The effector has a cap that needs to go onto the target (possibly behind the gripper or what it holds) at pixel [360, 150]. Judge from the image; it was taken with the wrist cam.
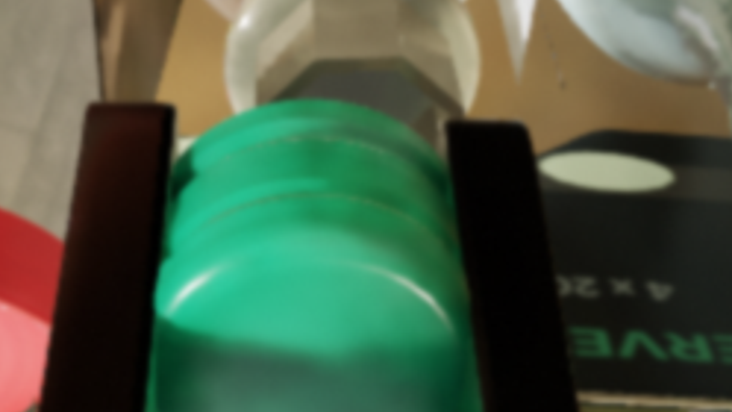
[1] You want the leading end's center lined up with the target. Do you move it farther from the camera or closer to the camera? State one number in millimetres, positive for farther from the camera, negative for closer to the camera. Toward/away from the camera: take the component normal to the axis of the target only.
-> 0.0

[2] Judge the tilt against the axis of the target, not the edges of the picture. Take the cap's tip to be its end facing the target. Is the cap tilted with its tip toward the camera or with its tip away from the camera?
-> It's tilted 5° with its tip toward the camera.

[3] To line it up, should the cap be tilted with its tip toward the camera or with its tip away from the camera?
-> Tilt it 5° with its tip away from the camera.

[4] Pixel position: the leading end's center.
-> (308, 220)

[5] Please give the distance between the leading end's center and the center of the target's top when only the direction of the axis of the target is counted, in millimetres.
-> 10.2

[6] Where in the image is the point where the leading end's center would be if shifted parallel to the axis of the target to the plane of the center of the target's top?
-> (307, 153)

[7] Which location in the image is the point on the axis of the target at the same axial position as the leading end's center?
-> (366, 216)
